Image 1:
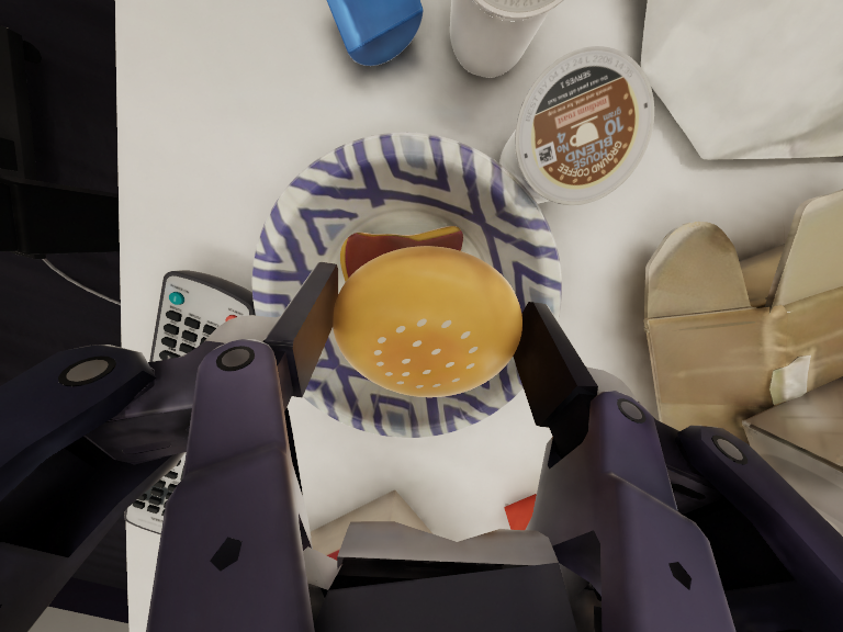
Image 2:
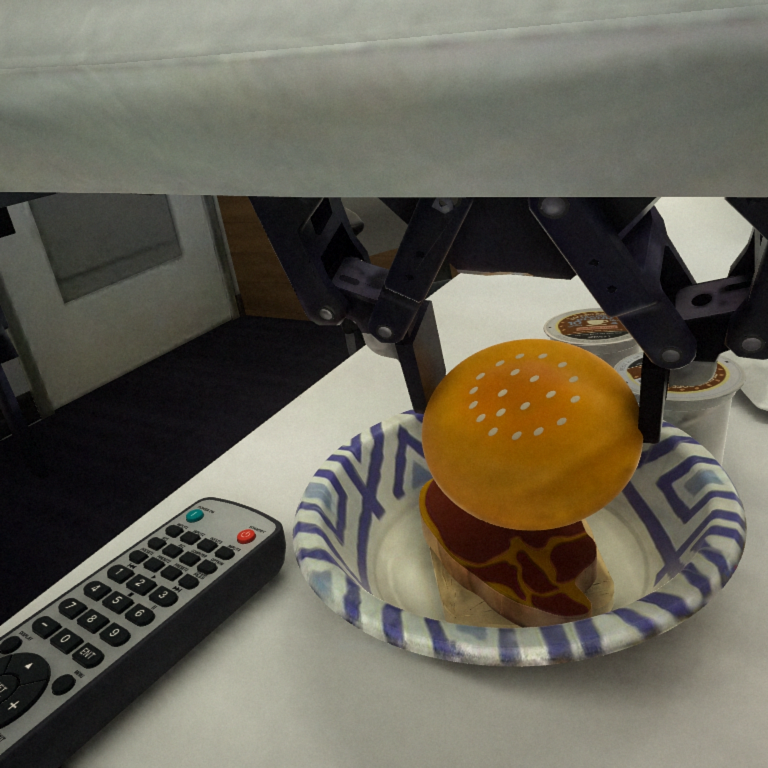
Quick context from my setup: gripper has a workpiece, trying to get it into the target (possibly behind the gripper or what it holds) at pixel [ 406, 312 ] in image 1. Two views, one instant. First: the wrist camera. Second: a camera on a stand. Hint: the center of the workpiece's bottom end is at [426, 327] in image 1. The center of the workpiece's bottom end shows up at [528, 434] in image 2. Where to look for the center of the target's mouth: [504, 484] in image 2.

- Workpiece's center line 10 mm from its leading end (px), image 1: [426, 346]
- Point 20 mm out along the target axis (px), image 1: [403, 326]
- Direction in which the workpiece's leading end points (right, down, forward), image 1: [0.02, -0.67, 0.75]
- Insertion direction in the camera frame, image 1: [0.01, -0.28, 0.96]
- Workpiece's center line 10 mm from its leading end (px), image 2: [526, 417]
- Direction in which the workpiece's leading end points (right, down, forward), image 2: [0.23, 0.62, 0.75]
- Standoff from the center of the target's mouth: 20 mm
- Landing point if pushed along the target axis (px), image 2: [531, 484]
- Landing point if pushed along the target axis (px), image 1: [426, 313]

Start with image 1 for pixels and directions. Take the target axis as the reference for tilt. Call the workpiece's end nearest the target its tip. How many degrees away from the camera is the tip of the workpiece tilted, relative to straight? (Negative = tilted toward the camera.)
-25.5°

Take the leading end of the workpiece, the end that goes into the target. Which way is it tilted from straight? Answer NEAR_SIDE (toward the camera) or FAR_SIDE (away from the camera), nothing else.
NEAR_SIDE

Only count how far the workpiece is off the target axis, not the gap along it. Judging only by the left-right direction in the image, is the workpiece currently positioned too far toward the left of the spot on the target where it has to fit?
No
